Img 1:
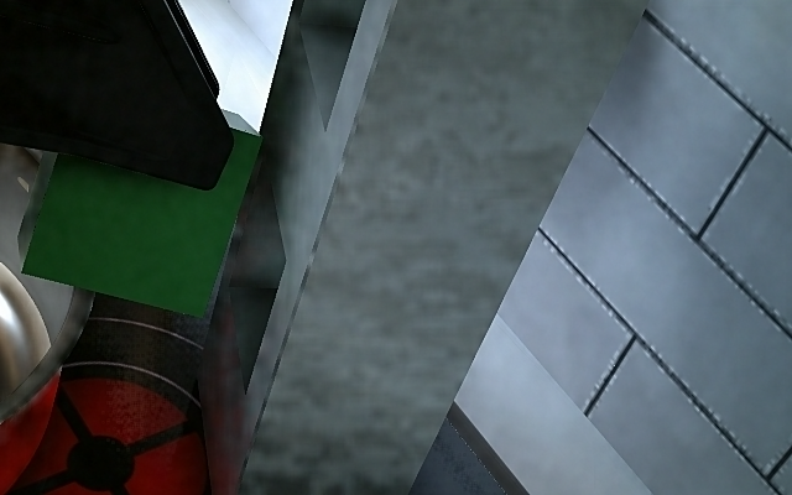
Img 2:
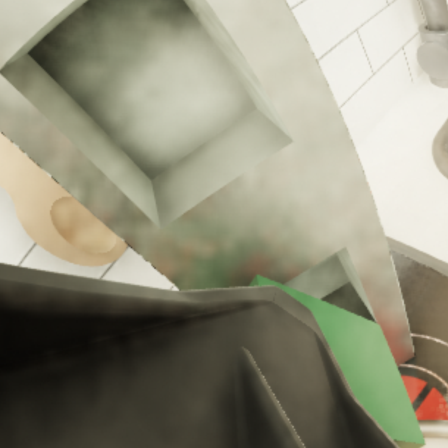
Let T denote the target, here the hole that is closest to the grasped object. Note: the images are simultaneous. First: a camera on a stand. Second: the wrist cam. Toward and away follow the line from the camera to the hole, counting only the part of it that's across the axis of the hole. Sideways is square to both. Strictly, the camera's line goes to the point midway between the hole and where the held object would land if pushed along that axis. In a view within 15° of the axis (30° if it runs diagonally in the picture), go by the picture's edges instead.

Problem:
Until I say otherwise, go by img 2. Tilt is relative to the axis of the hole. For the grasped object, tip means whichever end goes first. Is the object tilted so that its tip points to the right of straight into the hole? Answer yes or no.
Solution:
yes
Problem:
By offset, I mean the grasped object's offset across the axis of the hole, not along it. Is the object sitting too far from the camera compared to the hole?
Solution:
No
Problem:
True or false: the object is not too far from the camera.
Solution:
True
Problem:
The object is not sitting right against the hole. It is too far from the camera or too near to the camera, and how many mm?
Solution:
Too near to the camera, by 10 mm.
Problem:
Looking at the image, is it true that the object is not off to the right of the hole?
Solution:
Yes
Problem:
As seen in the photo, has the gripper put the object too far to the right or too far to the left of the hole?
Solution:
It has put it too far to the left.
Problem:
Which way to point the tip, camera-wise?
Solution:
Toward the camera.
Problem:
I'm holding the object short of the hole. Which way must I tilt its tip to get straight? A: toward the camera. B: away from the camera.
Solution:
A
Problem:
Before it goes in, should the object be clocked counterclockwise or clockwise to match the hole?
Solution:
clockwise
